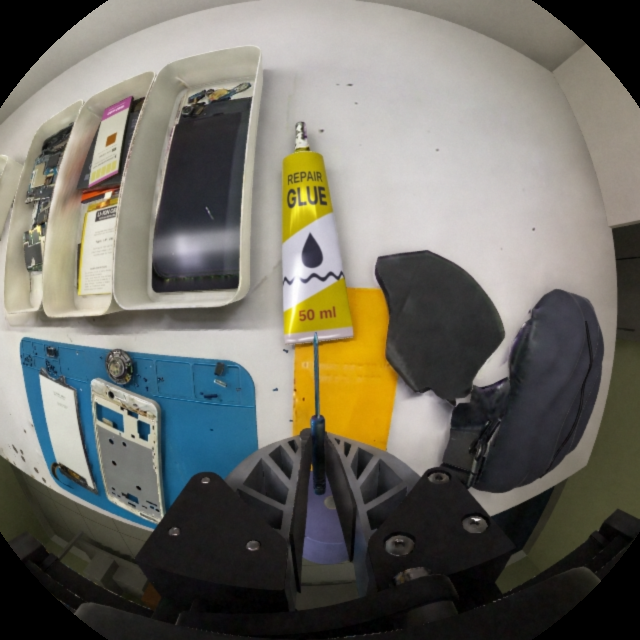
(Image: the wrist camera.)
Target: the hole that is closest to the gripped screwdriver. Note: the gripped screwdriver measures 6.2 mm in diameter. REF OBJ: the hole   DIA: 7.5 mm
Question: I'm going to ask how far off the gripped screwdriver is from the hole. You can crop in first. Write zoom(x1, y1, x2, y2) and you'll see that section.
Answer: zoom(260, 430, 360, 530)
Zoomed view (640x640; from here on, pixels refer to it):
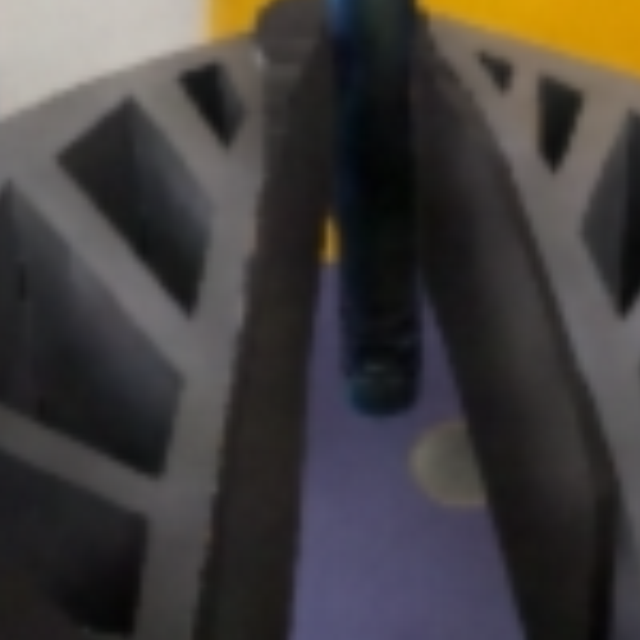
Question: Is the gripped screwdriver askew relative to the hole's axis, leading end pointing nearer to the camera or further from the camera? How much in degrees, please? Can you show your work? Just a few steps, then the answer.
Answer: If it were straight, the gripped screwdriver would be seen about 33° from end-on
It's seen about 43° from end-on
Its rear end leans 43 - 33 = 10° further from the camera, so its leading end points nearer to the camera
So: nearer, 10°
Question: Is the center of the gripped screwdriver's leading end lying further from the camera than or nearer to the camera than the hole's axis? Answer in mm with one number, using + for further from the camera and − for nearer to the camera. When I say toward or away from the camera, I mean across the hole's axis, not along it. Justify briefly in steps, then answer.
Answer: Leading end at [382, 394], hole at [463, 462]
Gap along the axis ≈ 8.5 mm
Pushed straight in, it lands at [376, 446]
Its miss has a component of 5.9 px further from the camera
Scale that way ≈ 9.98 px/mm
Offset = 5.9 / 9.98 = 0.6 mm
So: 0.6
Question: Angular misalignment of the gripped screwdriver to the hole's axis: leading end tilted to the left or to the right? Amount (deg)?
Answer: right, 5°
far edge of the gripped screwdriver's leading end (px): [387, 366]
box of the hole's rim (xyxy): [416, 425, 510, 500]
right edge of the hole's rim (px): [510, 467]
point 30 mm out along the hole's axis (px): [500, 250]
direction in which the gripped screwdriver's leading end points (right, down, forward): [0.02, 0.98, 0.17]
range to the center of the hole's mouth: 14.6 cm
